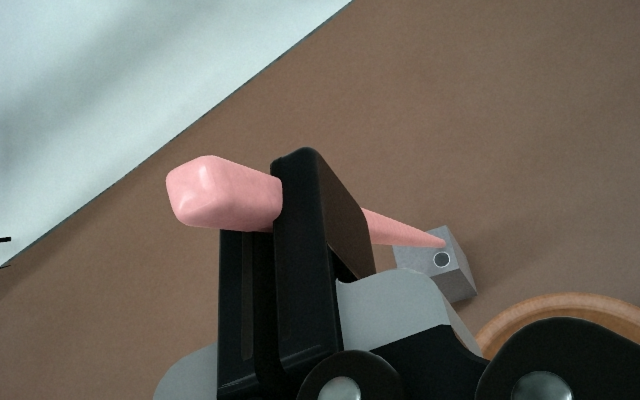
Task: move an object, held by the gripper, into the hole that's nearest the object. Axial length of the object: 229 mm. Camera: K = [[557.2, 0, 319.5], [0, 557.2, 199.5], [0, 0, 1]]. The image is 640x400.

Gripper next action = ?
Tilt the object's top 3° to the left and 16° toward the top of the picture, pivoting on its bottom. Shift the object 1.6 mm to the left and 7.1 mm toward the bottom of the picture. Then push it straight in.
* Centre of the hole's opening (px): (441,259)
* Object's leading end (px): (442,243)
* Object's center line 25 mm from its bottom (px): (435,242)
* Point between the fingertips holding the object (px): (296,201)
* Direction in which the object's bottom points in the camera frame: [0.33, 0.10, 0.94]
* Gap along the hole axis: 3.0 mm
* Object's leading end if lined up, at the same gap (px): (440,257)
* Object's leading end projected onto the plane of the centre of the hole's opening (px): (443,245)
